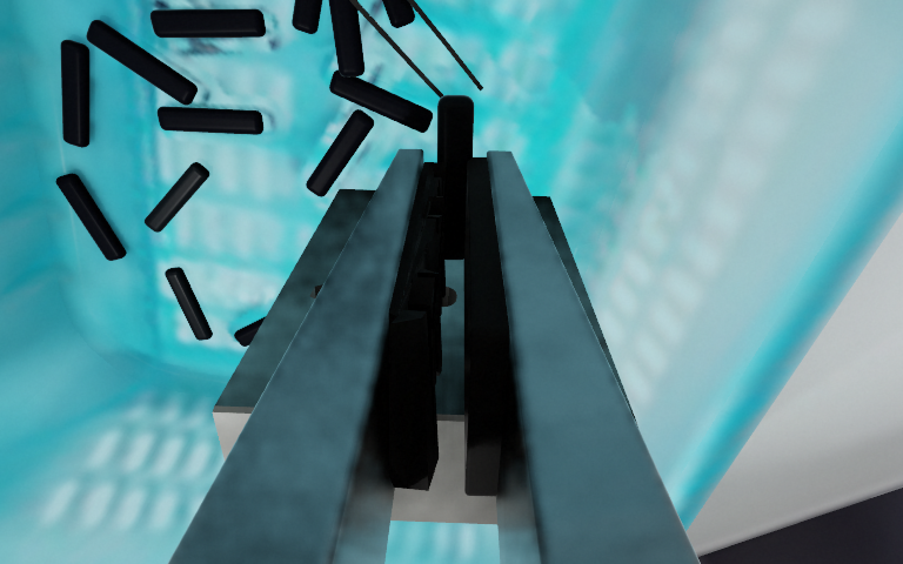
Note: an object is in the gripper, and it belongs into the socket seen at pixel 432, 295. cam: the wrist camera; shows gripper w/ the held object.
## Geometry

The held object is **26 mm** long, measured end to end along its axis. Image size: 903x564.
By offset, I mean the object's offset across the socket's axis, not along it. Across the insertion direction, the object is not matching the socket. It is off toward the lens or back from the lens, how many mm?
Toward the lens, 7.1 mm.

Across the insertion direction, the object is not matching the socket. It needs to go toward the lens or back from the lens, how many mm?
Back from the lens, 7.1 mm.

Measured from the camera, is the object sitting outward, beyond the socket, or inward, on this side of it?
Inward

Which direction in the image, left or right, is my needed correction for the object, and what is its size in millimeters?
Left, 3.4 mm

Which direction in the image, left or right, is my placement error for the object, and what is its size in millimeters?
Right, 3.4 mm
